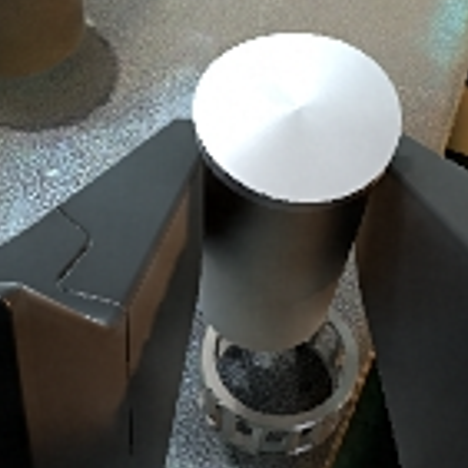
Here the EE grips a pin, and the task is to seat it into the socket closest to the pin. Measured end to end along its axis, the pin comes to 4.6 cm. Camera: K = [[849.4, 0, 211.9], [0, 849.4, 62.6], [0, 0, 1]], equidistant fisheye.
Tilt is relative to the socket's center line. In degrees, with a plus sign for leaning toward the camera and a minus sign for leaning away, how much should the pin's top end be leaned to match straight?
-6°
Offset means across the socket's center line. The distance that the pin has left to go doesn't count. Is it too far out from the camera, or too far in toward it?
Too far out from the camera, 6 mm.
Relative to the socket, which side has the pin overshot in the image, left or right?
Left
